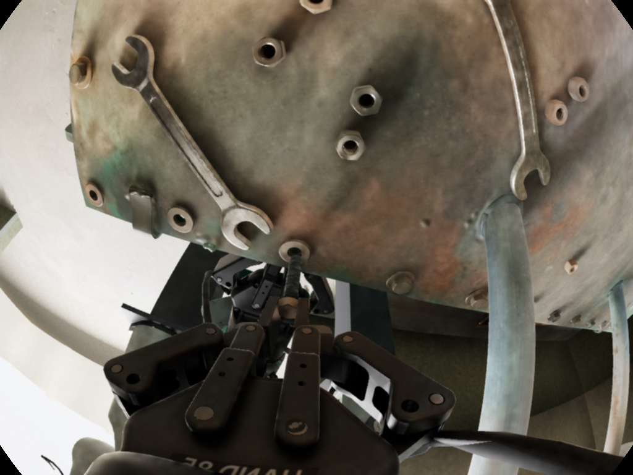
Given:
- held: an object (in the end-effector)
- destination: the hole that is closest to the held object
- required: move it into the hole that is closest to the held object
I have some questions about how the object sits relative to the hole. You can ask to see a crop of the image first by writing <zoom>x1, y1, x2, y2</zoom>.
<zoom>240, 210, 340, 310</zoom>
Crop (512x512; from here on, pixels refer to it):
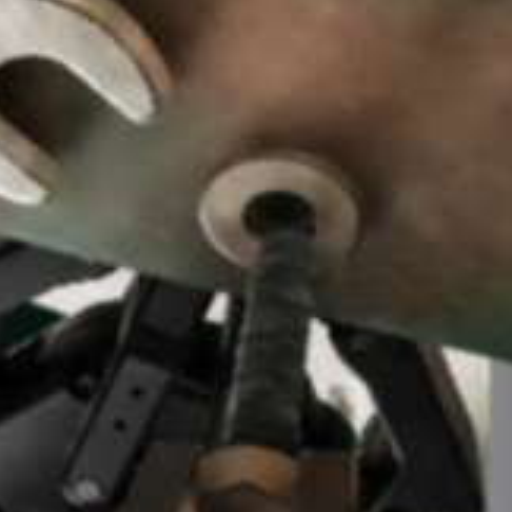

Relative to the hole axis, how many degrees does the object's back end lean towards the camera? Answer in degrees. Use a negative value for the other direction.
-1

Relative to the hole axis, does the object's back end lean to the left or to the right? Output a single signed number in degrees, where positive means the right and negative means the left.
1

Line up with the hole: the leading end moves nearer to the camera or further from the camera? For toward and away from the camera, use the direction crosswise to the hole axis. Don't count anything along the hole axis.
nearer

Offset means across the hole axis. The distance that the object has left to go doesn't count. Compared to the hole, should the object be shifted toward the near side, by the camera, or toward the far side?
Toward the near side, 3 mm.
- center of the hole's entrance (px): [280, 219]
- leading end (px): [288, 248]
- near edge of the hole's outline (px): [286, 189]
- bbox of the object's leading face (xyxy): [256, 225, 320, 271]
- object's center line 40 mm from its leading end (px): [254, 481]
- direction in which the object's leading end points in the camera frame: [0.05, -0.64, 0.77]
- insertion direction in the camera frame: [0.06, -0.63, 0.78]
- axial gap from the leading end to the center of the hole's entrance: 3 mm
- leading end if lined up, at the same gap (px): [278, 232]
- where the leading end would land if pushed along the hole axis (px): [290, 235]
